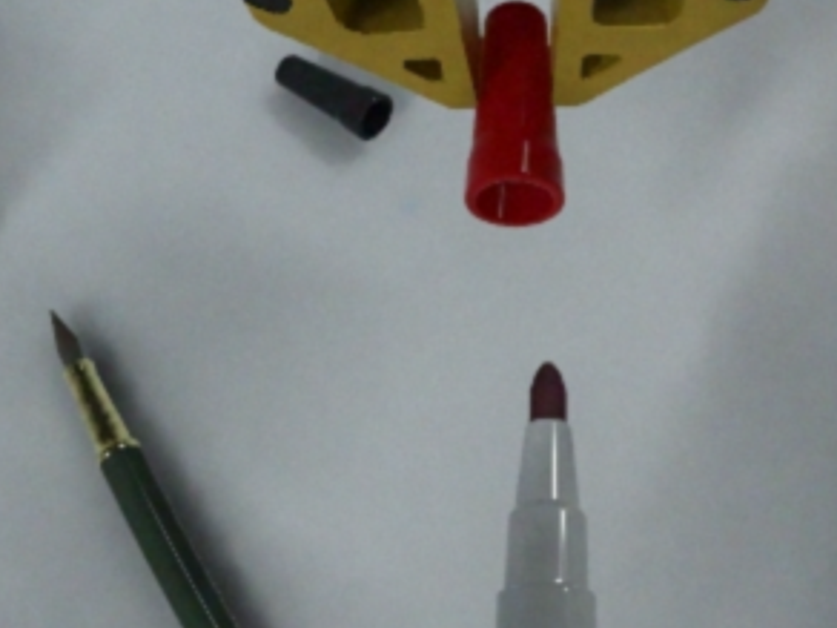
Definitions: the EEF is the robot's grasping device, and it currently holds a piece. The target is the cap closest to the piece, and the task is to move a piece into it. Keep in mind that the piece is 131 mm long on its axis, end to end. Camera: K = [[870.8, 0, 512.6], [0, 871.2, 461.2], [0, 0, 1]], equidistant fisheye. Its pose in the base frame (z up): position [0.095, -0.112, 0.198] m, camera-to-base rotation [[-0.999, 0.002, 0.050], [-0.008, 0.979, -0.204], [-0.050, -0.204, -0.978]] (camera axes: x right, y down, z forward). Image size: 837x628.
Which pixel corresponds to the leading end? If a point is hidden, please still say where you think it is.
[548, 363]
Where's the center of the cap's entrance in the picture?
[514, 203]
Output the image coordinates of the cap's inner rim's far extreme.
[515, 222]
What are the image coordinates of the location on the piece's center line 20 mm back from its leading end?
[547, 517]
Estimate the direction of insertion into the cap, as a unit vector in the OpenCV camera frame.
[0.01, -0.97, 0.25]
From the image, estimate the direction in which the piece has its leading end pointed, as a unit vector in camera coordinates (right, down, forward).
[0.02, -0.94, 0.35]
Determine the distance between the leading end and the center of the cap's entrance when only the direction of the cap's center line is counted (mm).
25 mm
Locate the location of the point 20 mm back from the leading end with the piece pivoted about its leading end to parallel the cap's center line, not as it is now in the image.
[548, 521]
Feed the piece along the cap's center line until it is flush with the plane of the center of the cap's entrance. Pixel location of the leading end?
[547, 195]
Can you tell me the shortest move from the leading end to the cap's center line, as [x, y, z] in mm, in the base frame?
[4.5, 0.1, -1.9]
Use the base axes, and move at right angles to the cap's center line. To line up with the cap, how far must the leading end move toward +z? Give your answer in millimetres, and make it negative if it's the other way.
-2
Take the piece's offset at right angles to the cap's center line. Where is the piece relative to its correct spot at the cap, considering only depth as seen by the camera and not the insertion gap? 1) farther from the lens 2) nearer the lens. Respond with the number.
2
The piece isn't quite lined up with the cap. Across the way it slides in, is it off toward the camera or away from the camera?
toward
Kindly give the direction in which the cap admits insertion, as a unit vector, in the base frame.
[0.00, -1.00, -0.05]
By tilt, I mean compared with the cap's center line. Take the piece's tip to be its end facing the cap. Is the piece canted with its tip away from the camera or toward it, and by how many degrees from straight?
Tip away from the camera, 6°
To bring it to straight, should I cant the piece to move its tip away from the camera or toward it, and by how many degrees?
Tip toward the camera, 6°
